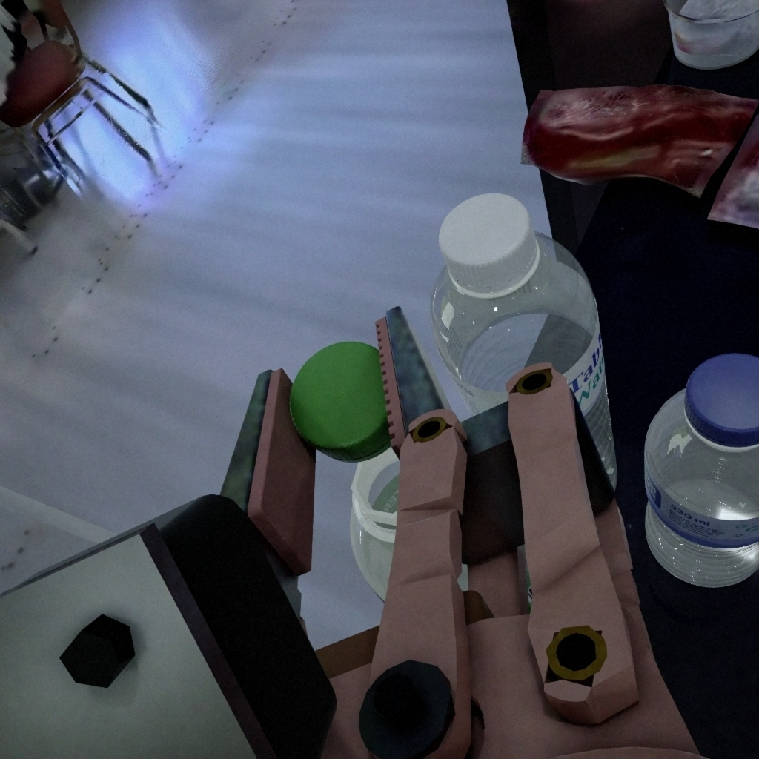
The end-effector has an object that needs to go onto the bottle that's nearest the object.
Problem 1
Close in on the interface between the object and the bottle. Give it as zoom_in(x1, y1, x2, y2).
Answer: zoom_in(250, 310, 490, 550)
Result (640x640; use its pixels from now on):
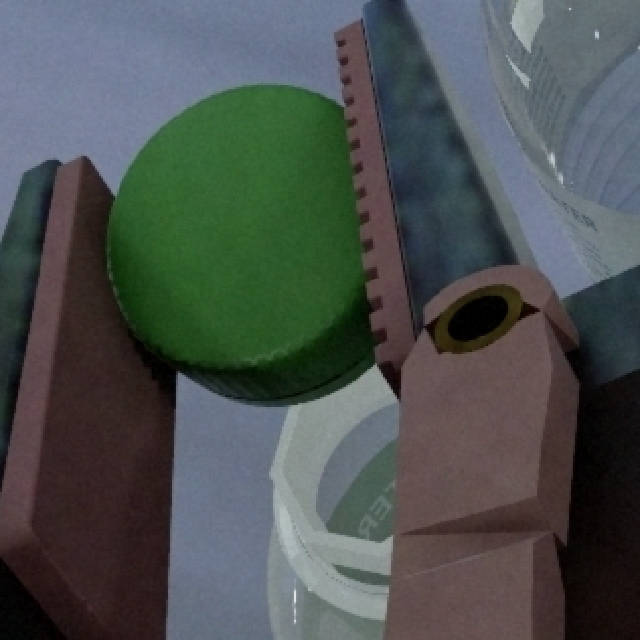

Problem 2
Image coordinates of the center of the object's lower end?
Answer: [286, 261]

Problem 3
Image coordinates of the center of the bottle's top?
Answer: [371, 450]

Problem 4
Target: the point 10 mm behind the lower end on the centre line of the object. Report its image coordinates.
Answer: [246, 226]

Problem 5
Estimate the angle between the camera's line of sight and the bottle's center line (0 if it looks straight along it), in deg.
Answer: 28°

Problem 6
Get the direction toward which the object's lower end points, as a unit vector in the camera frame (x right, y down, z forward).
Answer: [0.34, 0.36, 0.87]

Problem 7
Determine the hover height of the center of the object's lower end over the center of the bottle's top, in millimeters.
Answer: 29.0 mm

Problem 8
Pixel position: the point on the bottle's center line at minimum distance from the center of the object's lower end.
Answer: [270, 345]

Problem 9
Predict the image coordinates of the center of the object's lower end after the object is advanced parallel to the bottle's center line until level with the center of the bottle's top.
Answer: [383, 374]

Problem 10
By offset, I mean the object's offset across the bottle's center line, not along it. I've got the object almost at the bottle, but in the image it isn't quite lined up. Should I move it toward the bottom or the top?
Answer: bottom

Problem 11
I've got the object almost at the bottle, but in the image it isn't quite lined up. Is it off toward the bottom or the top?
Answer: top

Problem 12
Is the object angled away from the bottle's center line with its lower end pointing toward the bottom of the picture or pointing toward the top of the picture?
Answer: Up

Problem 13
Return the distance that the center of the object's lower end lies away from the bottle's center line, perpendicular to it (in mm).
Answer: 8.8 mm
